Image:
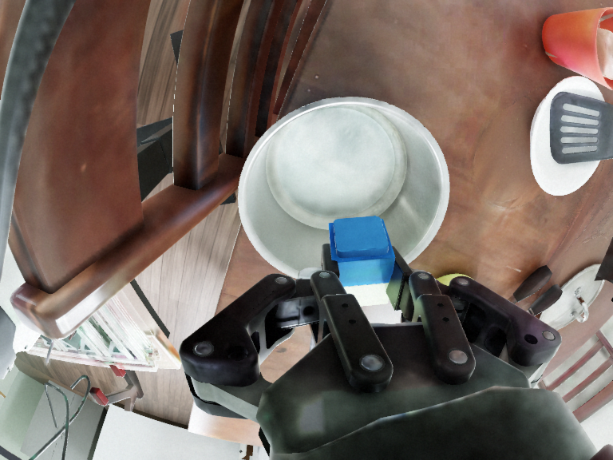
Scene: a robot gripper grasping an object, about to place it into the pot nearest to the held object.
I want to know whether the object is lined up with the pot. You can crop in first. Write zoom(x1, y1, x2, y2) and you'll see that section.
zoom(150, 0, 530, 380)
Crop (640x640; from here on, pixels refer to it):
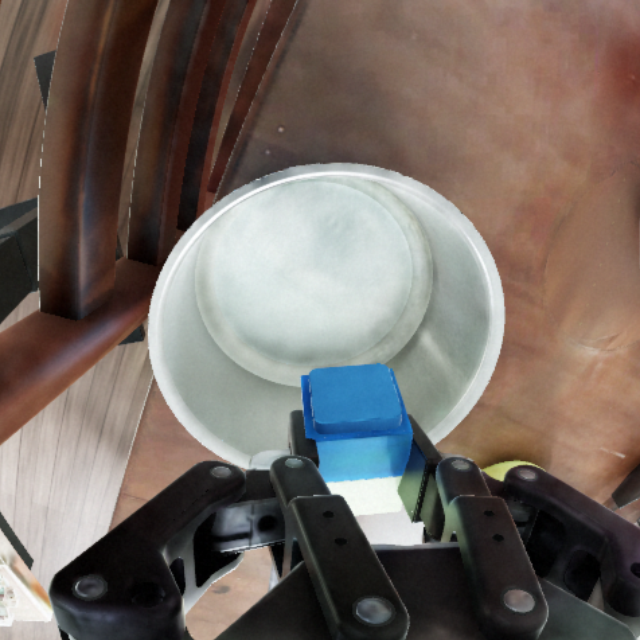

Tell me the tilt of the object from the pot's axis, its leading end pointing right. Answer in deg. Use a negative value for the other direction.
1.9

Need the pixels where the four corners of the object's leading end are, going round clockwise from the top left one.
(300, 375), (392, 368), (385, 446), (305, 453)

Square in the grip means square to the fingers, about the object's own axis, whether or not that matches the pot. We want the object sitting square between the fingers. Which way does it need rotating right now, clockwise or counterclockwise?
It needs rotating clockwise, by 7.9°.

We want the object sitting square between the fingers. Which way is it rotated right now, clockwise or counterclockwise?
Right now it's rotated counterclockwise, by 7.9°.

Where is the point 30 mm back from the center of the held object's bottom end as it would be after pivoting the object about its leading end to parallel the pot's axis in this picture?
(359, 470)

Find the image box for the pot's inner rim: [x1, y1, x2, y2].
[155, 173, 498, 478]

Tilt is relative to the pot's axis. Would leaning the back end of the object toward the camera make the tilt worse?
No

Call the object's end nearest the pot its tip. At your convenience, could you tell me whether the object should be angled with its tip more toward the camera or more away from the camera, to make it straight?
Away

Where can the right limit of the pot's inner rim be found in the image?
(498, 310)

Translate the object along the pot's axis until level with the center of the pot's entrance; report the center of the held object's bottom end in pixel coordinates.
(334, 362)

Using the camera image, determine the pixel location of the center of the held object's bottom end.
(346, 413)

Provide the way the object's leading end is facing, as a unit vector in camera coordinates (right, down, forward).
[0.00, -0.63, 0.78]

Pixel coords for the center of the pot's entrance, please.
(333, 350)

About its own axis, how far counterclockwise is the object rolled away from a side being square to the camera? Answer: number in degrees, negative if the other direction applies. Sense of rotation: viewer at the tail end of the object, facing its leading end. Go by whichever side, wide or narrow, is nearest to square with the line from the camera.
-8.3

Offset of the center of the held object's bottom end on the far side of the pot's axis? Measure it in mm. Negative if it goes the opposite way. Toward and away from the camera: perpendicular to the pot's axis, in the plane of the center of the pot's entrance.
6.0
